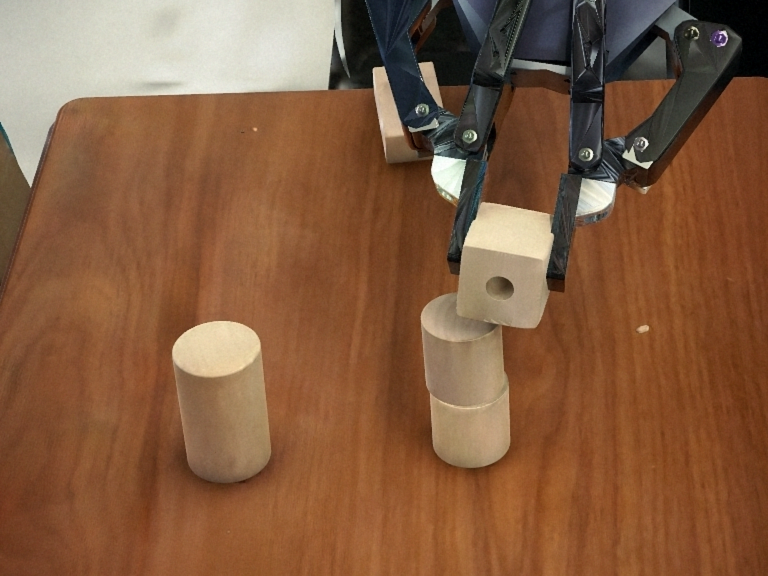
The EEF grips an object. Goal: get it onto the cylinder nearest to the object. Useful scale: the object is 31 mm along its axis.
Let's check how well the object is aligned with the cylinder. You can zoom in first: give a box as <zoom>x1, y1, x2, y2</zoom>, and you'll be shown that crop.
<zoom>380, 160, 700, 480</zoom>
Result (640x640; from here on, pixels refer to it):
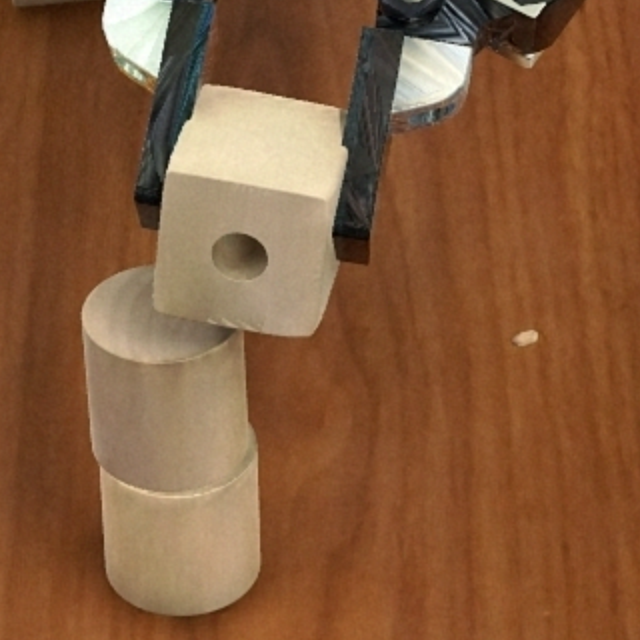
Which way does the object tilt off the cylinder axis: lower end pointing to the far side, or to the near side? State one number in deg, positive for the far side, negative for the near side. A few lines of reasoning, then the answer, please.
If it were straight, the object would be seen about 52° from end-on
It's seen about 54° from end-on
Its back end leans 54 - 52 = 2° to the far side, so its lower end points to the near side
Final answer: -2
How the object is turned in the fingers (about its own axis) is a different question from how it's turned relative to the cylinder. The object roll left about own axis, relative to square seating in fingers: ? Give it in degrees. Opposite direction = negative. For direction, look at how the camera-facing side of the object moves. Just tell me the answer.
+3
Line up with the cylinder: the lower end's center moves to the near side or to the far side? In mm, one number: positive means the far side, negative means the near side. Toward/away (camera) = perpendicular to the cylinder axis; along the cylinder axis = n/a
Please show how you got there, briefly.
Lower end at (248, 283), cylinder at (161, 311)
Gap along the axis ≈ 7.7 mm
Pushed straight on, it lands at (249, 317)
Its miss has a component of 9.3 px to the near side
Scale that way ≈ 3.49 px/mm
Offset = 9.3 / 3.49 = 2.7 mm
Final answer: +2.7
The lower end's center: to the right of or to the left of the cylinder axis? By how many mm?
right, 15.5 mm
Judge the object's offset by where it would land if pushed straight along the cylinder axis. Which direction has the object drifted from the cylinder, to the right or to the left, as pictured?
It has drifted to the right.
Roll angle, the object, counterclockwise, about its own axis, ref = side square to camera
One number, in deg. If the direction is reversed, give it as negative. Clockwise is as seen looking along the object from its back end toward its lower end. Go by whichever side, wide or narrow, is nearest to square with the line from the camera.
-8
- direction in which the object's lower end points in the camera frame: [-0.05, 0.81, 0.59]
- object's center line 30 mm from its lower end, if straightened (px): (244, 144)
